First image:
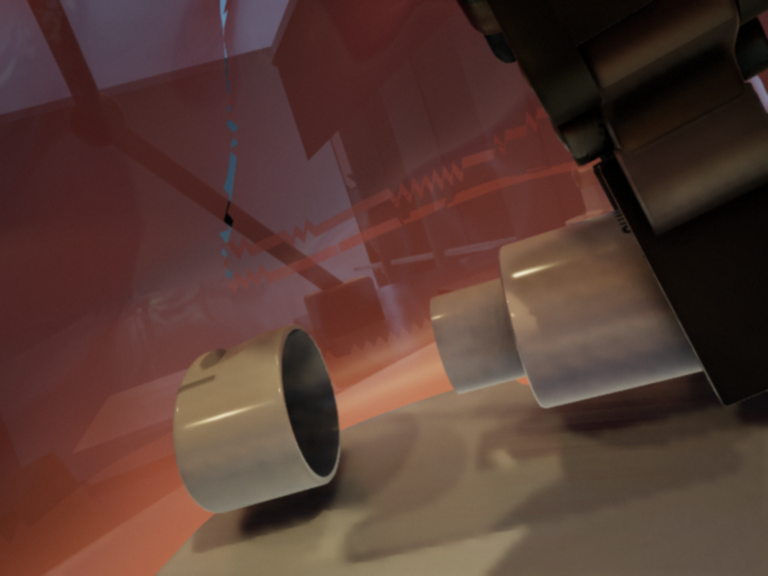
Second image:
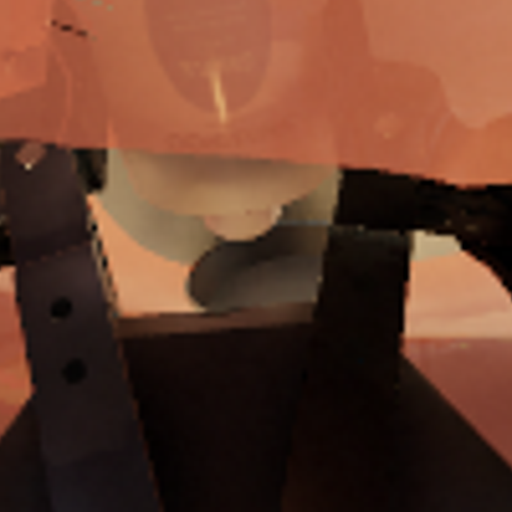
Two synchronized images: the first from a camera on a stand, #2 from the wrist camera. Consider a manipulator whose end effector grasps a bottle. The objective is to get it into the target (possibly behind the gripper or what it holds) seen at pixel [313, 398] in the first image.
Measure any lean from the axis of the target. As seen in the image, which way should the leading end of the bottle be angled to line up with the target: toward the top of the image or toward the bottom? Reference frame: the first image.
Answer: bottom
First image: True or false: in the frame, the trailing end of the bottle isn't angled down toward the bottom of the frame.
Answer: False
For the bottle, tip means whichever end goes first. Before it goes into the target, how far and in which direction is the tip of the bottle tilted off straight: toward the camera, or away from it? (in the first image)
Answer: 9° away from the camera
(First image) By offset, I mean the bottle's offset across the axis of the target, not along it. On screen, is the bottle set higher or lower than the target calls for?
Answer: higher
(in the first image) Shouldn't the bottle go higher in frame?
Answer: No
